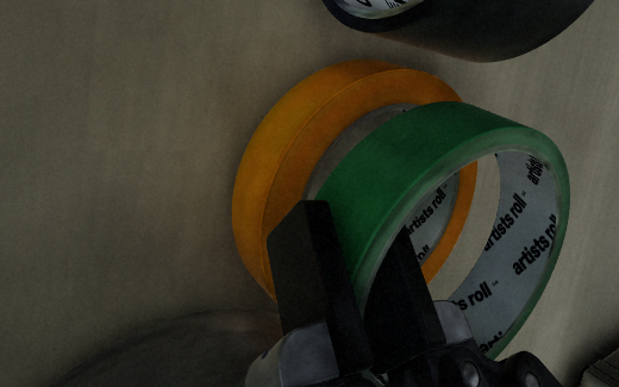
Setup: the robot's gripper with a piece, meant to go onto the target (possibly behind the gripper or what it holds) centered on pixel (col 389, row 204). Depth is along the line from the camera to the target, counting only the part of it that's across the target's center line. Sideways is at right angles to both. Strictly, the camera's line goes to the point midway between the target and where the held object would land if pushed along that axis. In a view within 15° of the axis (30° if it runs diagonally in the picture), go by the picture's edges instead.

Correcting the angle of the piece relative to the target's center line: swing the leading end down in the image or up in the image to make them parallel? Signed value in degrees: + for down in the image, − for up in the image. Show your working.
Leading end at [418, 233]
20 mm back along its center line: [461, 266]
If it were straight, that would be at [464, 261]
The difference has a component of 6.5 px down in the image
At about 3.43 px/mm, that's 6.5 / 3.43 = 1.9 mm
Its rear end leans asin(1.9 / 20) = 5° that way, so its leading end points up in the image
=> 5

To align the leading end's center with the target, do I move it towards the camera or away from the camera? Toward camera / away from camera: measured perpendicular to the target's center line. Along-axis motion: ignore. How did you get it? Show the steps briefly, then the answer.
Leading end at [418, 233], target at [389, 204]
Gap along the axis ≈ 28.6 mm
Pushed straight on, it lands at [366, 201]
Its miss has a component of 21.2 px towards the camera
Scale that way ≈ 1.82 px/mm
Offset = 21.2 / 1.82 = 11.6 mm
=> away
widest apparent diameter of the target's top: 281 px
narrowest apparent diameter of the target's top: 194 px
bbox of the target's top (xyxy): [258, 68, 478, 333]
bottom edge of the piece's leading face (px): [340, 354]
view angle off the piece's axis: 52°
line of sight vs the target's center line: 47°
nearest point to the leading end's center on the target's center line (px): [441, 234]
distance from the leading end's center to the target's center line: 12.2 mm
